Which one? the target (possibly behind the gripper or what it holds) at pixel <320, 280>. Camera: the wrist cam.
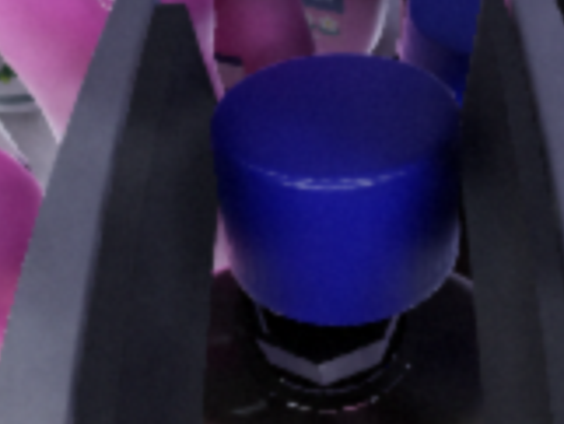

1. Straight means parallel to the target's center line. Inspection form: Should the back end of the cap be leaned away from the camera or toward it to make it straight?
The back end should be leaned 23° toward the camera.
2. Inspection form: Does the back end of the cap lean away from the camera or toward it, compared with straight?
The back end leans 23° away from the camera.
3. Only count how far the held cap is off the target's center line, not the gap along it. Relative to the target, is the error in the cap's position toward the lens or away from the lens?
Away from the lens
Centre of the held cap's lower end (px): [342, 237]
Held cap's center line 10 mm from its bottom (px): [338, 172]
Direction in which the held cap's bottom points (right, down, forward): [0.04, 0.87, 0.49]
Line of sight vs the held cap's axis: 47 deg
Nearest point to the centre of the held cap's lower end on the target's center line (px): [316, 255]
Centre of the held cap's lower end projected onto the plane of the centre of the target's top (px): [343, 263]
